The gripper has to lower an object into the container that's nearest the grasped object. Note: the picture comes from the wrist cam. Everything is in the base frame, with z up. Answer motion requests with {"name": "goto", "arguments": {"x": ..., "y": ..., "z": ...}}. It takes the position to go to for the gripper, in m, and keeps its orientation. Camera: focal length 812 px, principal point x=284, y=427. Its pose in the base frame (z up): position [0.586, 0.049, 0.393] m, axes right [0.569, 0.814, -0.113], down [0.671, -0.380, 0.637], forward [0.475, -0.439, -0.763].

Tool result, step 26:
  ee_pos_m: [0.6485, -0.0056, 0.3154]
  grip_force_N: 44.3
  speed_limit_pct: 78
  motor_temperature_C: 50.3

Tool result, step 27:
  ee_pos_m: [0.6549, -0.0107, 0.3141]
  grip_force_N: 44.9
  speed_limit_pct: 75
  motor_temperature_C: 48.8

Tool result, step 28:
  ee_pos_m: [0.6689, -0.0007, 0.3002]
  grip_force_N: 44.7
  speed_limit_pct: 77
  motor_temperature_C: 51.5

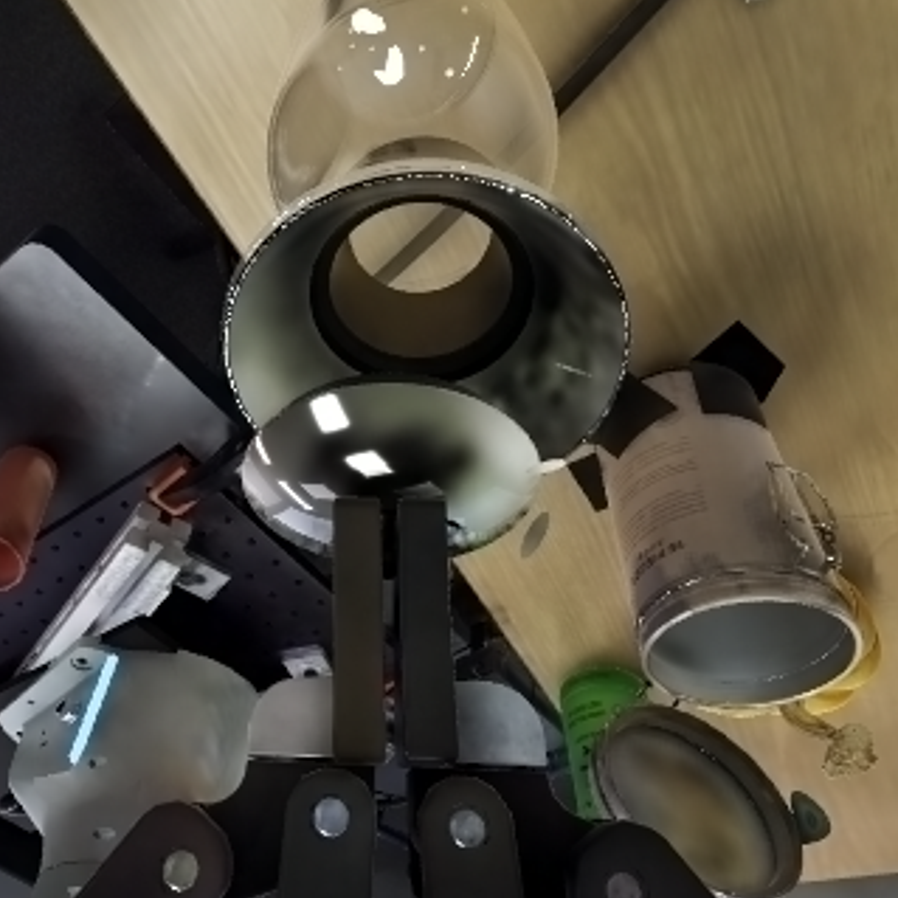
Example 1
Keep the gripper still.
{"name": "goto", "arguments": {"x": 0.6689, "y": -0.0007, "z": 0.3002}}
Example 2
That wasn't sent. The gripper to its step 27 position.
{"name": "goto", "arguments": {"x": 0.6549, "y": -0.0107, "z": 0.3141}}
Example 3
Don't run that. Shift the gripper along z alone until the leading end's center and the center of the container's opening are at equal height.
{"name": "goto", "arguments": {"x": 0.6689, "y": -0.0007, "z": 0.2706}}
